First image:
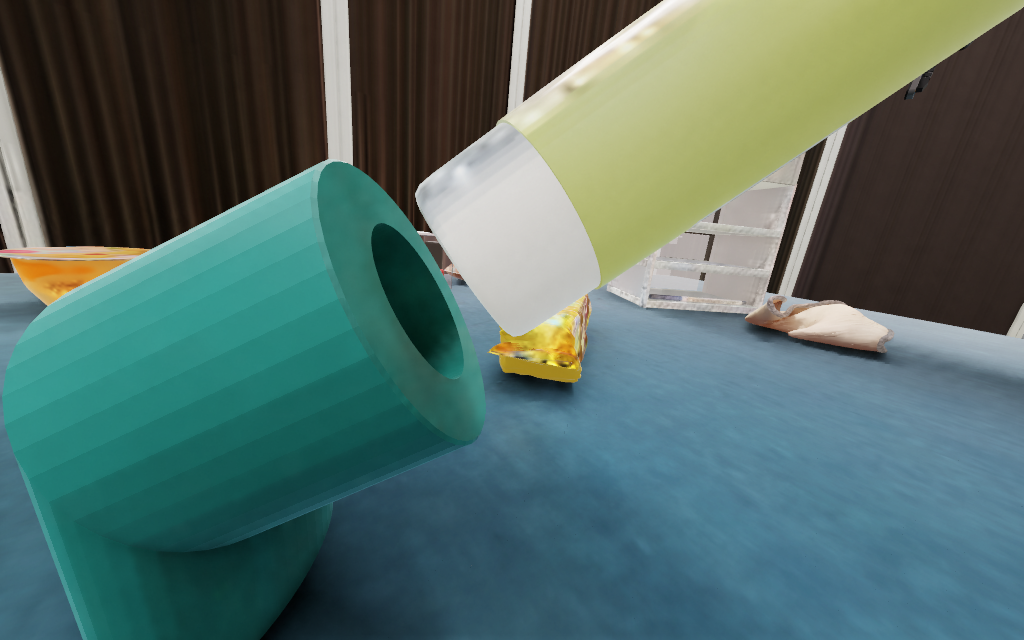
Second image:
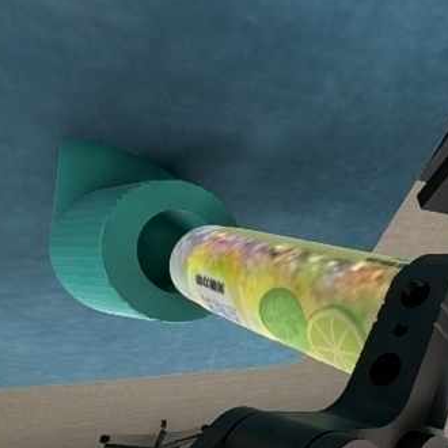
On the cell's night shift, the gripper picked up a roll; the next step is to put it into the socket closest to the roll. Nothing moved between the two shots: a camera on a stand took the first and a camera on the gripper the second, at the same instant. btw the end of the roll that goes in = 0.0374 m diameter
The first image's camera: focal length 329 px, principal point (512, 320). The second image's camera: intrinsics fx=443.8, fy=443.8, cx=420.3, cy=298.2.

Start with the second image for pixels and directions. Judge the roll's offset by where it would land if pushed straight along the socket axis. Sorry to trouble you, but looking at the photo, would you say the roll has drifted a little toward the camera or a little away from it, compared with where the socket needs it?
away

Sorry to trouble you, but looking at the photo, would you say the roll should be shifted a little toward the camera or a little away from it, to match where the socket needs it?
toward

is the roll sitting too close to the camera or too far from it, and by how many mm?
too far from the camera, 5 mm

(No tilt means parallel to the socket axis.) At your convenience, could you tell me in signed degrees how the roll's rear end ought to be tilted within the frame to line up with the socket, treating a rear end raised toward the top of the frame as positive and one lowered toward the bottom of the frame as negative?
+7°

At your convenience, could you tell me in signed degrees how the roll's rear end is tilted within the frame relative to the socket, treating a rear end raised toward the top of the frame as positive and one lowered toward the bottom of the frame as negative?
-7°

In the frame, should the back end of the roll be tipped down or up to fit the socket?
up

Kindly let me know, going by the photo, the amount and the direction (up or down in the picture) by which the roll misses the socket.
Down, 5 mm

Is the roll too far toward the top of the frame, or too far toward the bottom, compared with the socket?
Too far toward the bottom

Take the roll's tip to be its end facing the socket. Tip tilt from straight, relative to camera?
6° away from the camera.
